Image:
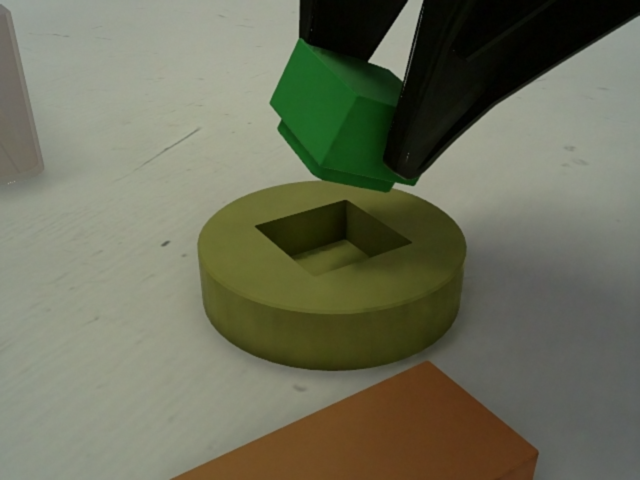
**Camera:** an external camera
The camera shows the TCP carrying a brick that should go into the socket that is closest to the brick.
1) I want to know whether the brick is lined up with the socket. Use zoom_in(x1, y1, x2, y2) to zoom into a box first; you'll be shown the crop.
zoom_in(210, 40, 550, 380)
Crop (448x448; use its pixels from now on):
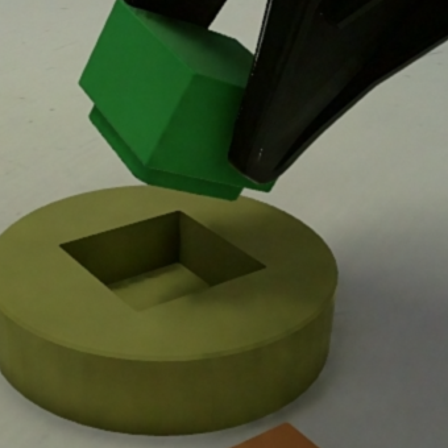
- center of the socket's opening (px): (160, 255)
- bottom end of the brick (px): (162, 158)
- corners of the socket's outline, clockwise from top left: (57, 244), (179, 209), (267, 267), (136, 312)
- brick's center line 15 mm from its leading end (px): (196, 94)
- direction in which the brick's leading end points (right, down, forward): [-0.44, 0.79, 0.43]
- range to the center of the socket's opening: 19.1 cm

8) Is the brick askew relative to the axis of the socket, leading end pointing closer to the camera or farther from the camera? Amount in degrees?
1.2° closer

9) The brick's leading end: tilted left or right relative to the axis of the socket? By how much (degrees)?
25.9° left

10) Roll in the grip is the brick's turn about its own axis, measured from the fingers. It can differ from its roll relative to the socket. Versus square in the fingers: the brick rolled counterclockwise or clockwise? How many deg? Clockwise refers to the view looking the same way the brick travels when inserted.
13.3° clockwise

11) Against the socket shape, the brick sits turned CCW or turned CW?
CW

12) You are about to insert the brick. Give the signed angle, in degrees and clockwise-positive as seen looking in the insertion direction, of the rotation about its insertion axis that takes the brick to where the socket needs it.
-3.9°
